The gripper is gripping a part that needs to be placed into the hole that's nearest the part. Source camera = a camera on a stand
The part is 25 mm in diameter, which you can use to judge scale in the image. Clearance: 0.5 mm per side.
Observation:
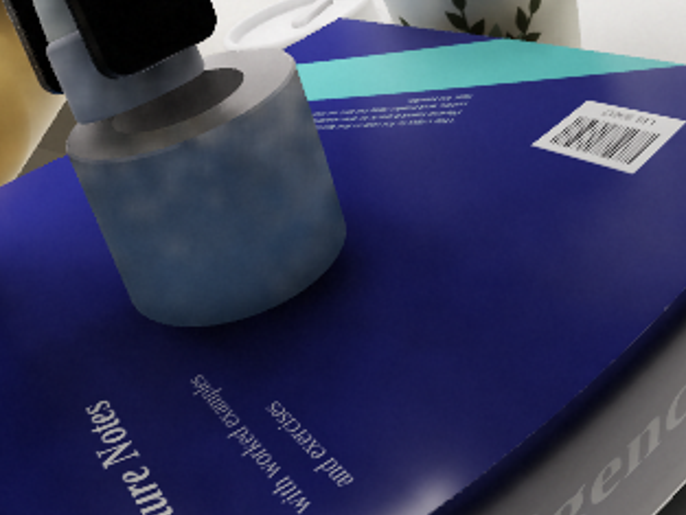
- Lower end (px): [142, 95]
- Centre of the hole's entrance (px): [177, 98]
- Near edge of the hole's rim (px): [187, 119]
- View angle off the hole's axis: 72.9°
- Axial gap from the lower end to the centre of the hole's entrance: 4 mm
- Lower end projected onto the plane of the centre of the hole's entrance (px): [150, 117]
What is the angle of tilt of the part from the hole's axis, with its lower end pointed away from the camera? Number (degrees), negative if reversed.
-9.8
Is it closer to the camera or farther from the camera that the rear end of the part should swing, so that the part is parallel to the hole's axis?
Closer
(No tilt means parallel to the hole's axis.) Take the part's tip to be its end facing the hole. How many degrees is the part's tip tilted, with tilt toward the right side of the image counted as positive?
1.7°
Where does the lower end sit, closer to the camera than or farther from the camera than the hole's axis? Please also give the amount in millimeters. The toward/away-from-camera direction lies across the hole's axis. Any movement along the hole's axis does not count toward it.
Closer, 4 mm
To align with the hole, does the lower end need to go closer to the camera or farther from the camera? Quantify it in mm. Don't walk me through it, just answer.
Farther, 4 mm
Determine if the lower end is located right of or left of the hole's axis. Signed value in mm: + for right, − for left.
-6
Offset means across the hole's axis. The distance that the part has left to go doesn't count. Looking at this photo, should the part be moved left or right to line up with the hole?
It should be moved right.
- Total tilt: 10.0°
